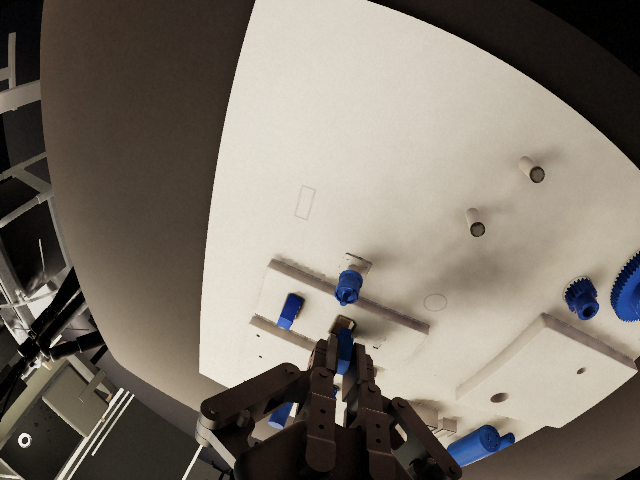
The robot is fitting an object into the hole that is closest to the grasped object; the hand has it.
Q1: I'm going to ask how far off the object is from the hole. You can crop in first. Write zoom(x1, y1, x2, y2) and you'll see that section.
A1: zoom(310, 270, 410, 370)
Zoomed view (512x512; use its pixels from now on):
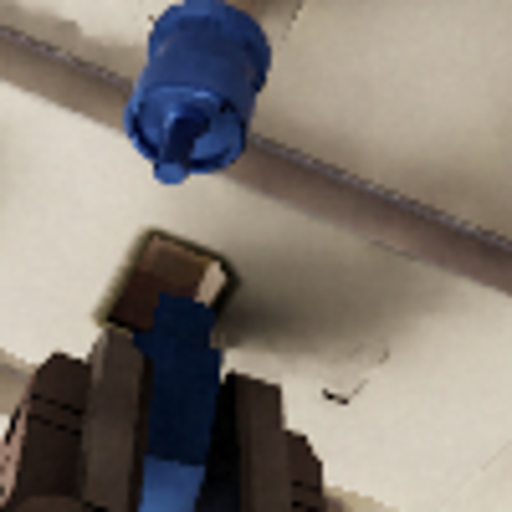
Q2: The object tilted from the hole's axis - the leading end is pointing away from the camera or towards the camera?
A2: towards
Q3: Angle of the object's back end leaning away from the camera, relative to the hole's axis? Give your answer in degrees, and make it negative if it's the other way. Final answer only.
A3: 6
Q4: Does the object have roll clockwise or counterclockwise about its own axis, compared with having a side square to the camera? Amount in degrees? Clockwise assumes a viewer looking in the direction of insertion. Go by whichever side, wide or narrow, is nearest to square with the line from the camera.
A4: 1° clockwise
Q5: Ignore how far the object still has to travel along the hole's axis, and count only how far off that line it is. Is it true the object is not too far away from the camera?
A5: No
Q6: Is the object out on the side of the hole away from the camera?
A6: Yes
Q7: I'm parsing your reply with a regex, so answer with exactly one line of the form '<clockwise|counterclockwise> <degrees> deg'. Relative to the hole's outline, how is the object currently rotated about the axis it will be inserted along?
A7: counterclockwise 13 deg
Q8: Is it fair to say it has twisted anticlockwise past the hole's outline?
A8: Yes
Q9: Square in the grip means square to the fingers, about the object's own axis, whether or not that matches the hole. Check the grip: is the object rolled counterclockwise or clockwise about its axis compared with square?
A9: counterclockwise
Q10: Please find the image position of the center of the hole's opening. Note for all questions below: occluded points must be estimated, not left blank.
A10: (167, 296)
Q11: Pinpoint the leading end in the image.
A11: (180, 331)
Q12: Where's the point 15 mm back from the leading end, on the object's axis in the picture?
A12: (161, 425)
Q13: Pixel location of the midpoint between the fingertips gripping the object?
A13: (161, 439)
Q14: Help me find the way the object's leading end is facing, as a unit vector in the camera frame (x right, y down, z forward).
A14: [0.21, -0.61, 0.76]
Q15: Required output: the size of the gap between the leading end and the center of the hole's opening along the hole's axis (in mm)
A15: 3.0
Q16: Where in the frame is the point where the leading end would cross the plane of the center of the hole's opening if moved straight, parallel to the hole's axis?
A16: (184, 315)
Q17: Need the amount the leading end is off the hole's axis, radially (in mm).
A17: 4.1
